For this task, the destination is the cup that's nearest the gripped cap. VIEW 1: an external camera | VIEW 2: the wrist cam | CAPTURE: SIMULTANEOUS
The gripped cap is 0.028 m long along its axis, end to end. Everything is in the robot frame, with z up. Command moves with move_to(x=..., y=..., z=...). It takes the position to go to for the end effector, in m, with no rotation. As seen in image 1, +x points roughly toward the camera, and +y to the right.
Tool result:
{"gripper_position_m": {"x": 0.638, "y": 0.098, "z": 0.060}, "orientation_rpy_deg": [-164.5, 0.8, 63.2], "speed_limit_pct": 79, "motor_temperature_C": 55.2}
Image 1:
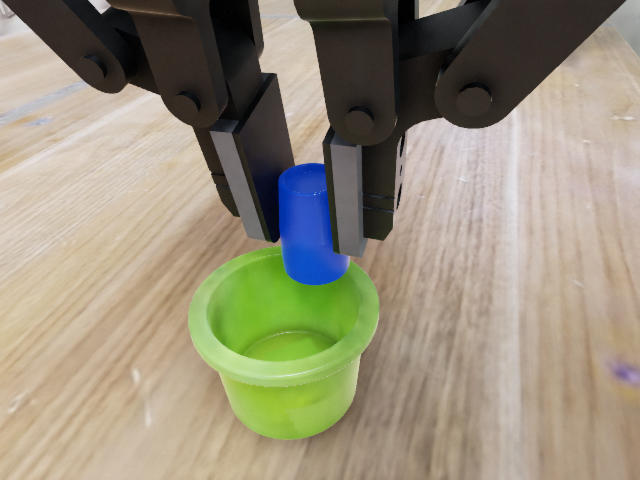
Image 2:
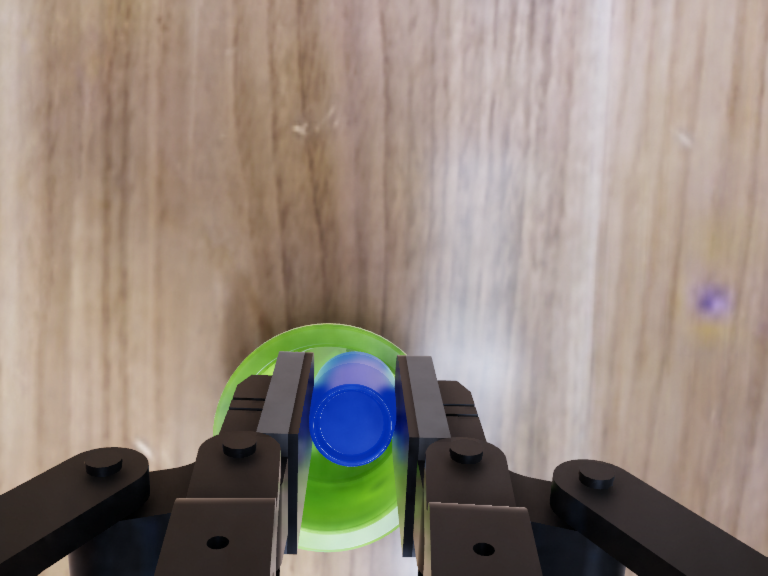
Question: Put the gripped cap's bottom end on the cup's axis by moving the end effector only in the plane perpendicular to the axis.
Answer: move_to(x=0.646, y=0.088, z=0.060)
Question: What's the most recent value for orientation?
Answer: [-164.5, 0.8, 63.2]
